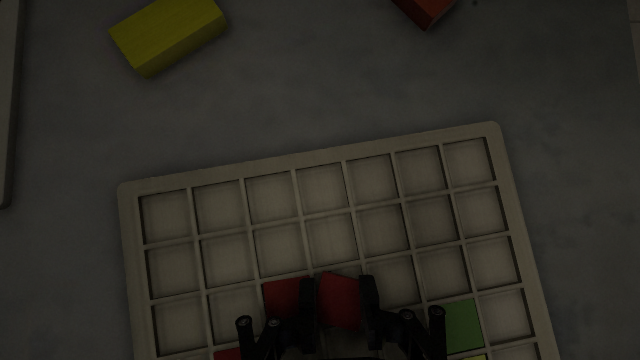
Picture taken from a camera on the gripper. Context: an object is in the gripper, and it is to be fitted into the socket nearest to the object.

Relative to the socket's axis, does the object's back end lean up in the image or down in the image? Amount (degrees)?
5° down

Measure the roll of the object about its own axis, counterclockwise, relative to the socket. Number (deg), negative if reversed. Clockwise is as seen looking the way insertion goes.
-25

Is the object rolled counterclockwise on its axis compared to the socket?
No

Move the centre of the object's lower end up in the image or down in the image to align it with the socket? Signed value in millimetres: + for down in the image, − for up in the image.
-2

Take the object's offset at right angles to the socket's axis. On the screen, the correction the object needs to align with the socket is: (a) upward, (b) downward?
(a) upward

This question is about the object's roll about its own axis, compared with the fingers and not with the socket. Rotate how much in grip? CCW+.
+17°

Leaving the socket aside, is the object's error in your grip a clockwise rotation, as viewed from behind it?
Yes
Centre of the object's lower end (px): (340, 299)
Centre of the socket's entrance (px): (342, 293)
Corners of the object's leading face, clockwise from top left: (322, 270), (369, 282), (357, 329), (310, 317)
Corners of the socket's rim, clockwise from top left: (313, 273), (361, 264), (370, 313), (322, 324)
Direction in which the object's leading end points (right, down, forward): [0.00, 0.04, 1.00]
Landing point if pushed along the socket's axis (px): (339, 298)
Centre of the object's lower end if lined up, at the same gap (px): (342, 295)
